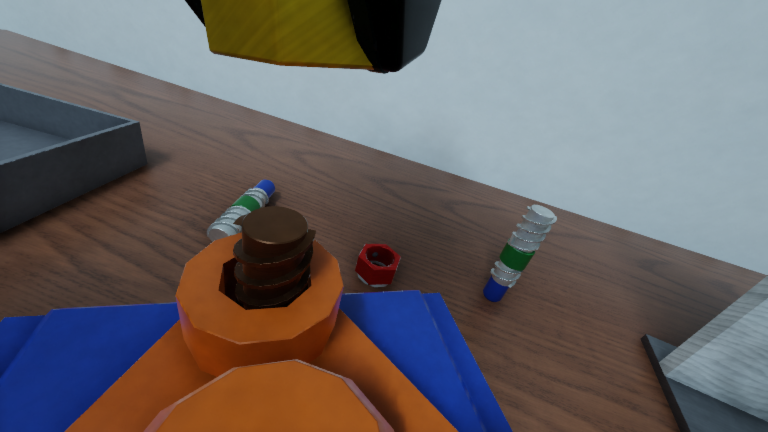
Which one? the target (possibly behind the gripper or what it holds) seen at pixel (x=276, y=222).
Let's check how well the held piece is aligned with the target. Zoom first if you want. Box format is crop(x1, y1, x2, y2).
crop(180, 0, 540, 360)
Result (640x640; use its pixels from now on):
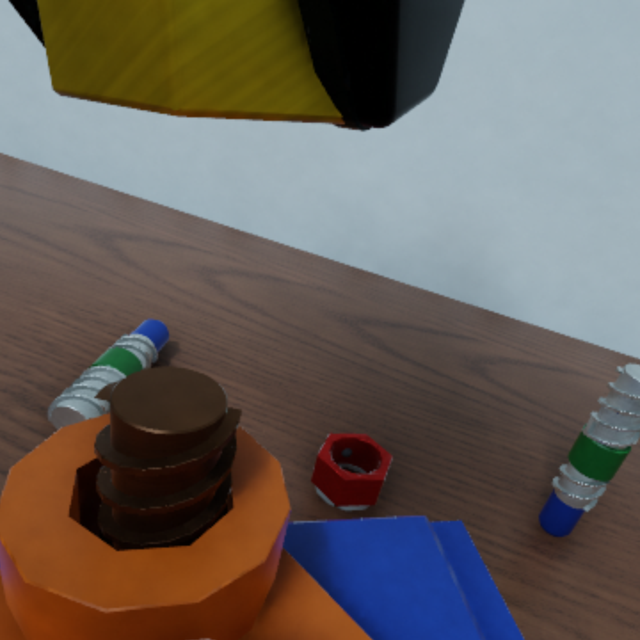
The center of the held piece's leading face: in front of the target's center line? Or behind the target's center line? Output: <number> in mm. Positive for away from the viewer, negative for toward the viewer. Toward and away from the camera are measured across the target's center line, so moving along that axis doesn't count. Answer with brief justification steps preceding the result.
Lower end at (227, 105), target at (170, 396)
Gap along the axis ≈ 38.9 mm
Pushed straight on, it lands at (201, 391)
Its miss has a component of 6.9 px away from the viewer
Scale that way ≈ 4.04 px/mm
Offset = 6.9 / 4.04 = 1.7 mm
So: 1.7
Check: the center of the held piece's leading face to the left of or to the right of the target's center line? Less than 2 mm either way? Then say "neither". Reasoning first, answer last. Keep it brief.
Lower end at (227, 105), target at (170, 396)
Gap along the axis ≈ 38.9 mm
Pushed straight on, it lands at (201, 391)
Its miss has a component of 30.2 px to the right
Scale that way ≈ 7.21 px/mm
Offset = 30.2 / 7.21 = 4.2 mm
So: right
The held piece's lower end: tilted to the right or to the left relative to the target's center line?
right
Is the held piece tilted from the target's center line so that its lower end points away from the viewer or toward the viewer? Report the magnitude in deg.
toward, 5 degrees
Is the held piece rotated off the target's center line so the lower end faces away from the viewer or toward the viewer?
toward
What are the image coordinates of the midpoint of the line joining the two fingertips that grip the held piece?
(251, 94)
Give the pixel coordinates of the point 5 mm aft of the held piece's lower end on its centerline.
(225, 52)
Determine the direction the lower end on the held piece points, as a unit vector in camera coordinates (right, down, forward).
[-0.09, 0.86, 0.50]
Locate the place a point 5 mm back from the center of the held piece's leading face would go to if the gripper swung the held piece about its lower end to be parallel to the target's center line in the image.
(232, 53)
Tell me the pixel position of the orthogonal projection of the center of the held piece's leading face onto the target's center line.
(186, 99)
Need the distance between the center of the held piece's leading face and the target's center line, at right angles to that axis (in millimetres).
4.5 mm
